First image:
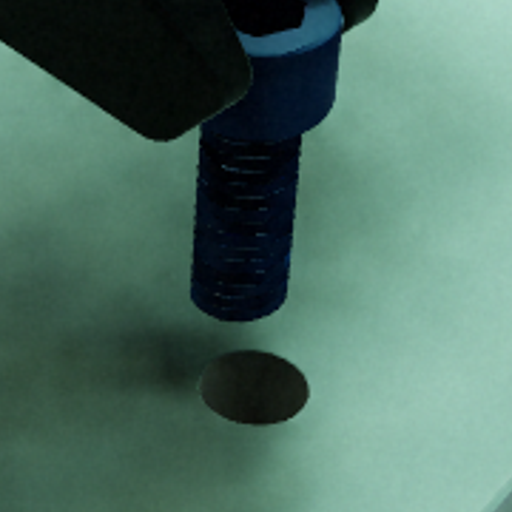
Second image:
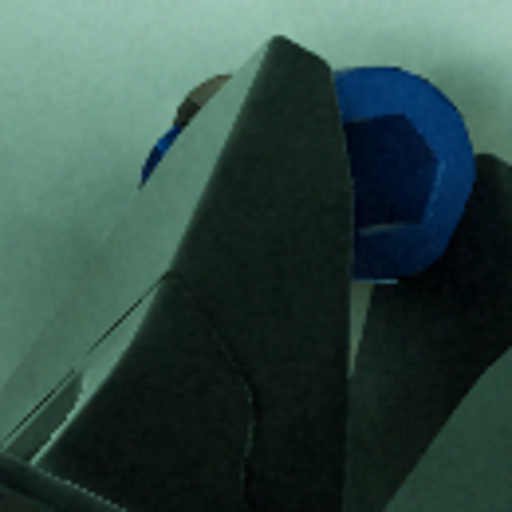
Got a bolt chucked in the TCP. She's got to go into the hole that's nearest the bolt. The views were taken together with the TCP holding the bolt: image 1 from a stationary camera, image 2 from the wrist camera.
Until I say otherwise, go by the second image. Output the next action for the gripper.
Move the bolt 2 mm up in the image and 5 mm away from the camera. Then guide it straight in.
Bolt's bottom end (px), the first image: (238, 293)
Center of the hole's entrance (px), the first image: (254, 386)
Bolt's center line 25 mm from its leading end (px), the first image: (258, 45)
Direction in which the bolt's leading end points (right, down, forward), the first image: [-0.11, 0.81, 0.57]
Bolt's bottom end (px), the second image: (194, 182)
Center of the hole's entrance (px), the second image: (234, 139)
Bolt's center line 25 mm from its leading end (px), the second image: (359, 174)
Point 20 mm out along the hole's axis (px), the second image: (356, 120)
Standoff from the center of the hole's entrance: 5 mm
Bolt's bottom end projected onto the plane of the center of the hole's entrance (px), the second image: (165, 186)
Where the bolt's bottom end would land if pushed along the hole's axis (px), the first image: (233, 340)

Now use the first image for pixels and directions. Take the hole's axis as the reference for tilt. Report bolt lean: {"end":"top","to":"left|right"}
{"end":"top","to":"left"}

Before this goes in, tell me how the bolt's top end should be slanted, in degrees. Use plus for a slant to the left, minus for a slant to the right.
-1.9°

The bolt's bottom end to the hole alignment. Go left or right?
Right
